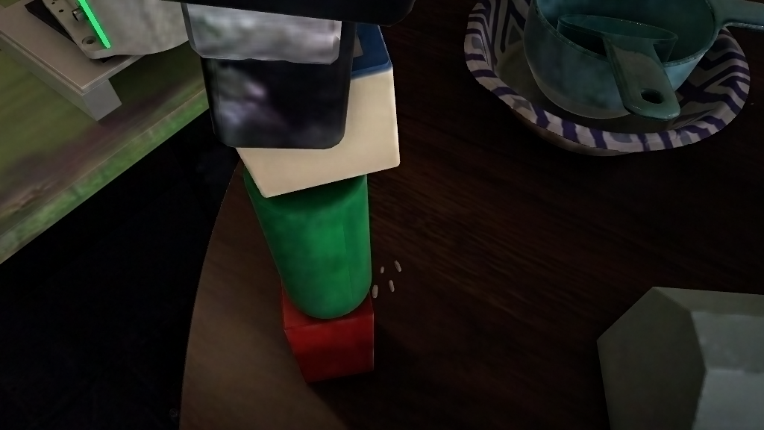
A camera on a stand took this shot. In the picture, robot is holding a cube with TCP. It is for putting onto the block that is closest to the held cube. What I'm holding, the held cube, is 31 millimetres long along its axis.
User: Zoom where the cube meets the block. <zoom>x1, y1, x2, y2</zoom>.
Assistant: <zoom>170, 0, 470, 300</zoom>
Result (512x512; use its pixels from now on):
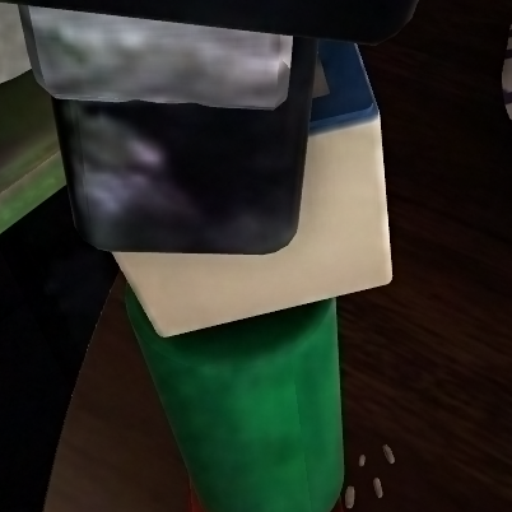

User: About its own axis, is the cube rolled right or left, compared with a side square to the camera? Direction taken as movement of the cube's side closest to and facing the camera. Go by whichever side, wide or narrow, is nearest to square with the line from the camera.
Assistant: left

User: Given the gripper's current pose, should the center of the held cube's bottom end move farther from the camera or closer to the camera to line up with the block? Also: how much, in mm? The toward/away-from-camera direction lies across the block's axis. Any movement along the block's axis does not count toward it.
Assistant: closer, 5.2 mm

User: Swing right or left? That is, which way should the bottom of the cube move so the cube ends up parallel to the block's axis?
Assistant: left

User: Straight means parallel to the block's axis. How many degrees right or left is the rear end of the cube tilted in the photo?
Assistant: 6.0° left.

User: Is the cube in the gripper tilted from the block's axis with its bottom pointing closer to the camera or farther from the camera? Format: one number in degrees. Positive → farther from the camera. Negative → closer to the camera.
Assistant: +4.5

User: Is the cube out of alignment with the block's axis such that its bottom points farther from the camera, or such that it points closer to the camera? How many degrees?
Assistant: farther, 4.5 deg
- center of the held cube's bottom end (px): (257, 220)
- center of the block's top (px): (230, 277)
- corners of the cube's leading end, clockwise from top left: (134, 161), (342, 113), (394, 285), (159, 342)
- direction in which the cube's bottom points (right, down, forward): [0.08, 0.46, 0.88]
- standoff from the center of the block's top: 4.9 mm
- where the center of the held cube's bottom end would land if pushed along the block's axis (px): (260, 244)
